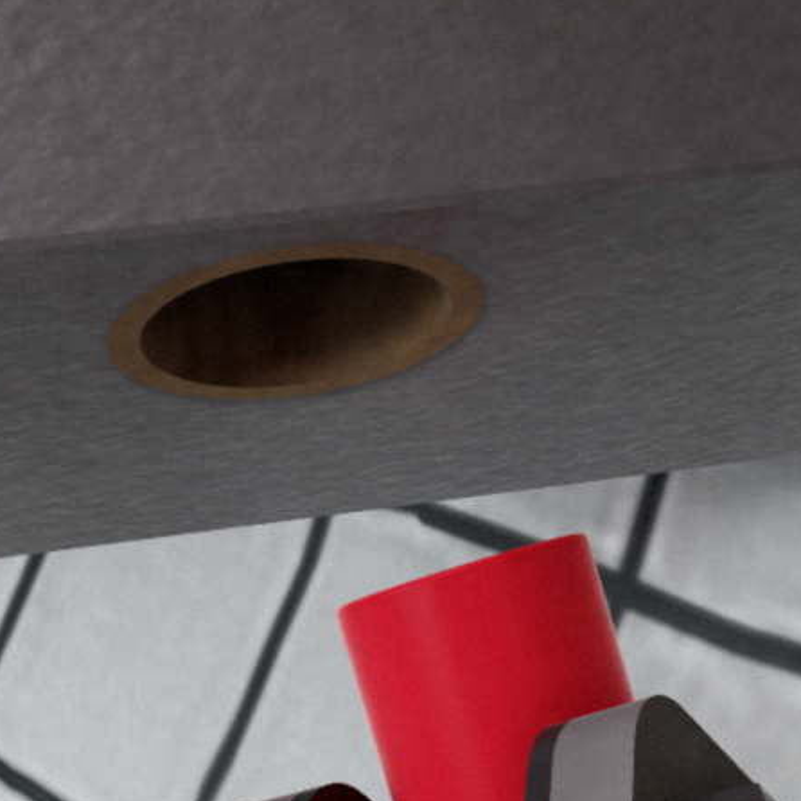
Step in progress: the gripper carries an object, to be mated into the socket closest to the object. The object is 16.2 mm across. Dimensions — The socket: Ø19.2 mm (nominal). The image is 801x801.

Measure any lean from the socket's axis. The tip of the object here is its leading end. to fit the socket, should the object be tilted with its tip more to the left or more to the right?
right
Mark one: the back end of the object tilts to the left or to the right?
right
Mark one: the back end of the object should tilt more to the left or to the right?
left
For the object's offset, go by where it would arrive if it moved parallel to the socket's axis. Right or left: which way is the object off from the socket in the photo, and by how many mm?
Right, 7.7 mm
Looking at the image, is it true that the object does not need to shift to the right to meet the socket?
Yes
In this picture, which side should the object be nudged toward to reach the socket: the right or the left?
It should be nudged toward the left.
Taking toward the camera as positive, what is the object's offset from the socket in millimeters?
-7.1 mm
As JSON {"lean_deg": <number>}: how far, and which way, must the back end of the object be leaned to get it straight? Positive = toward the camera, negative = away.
{"lean_deg": 13}
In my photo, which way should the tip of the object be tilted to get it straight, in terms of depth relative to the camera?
Away from the camera
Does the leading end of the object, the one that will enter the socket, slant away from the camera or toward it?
toward
